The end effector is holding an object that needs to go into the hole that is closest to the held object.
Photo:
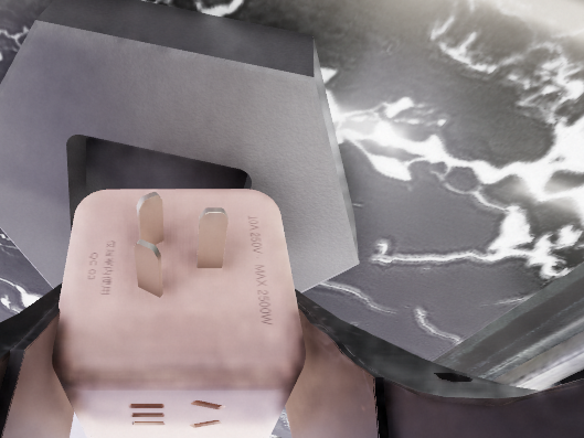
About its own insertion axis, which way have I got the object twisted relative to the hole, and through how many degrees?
Counterclockwise, through 7 degrees.

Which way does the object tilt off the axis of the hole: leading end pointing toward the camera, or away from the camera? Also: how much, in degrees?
Toward, 3°

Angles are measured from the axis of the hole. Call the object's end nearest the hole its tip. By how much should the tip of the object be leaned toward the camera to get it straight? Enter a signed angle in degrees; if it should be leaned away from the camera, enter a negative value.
-3°

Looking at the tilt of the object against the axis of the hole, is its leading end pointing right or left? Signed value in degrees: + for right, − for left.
-11

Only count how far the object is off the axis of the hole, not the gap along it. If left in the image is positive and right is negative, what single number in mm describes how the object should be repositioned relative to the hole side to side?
+10.7 mm

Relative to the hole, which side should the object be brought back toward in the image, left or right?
Left
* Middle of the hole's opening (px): x=151, y=218
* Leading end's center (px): x=177, y=242
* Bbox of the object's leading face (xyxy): [92, 185, 263, 286]
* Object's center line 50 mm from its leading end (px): x=177, y=394
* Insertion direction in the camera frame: [0.19, -0.69, 0.69]
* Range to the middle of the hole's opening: 16.6 cm
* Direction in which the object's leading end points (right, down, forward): [0.00, -0.76, 0.64]
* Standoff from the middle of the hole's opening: 8.6 mm
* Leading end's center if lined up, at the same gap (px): x=145, y=236
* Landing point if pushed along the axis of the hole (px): x=182, y=224
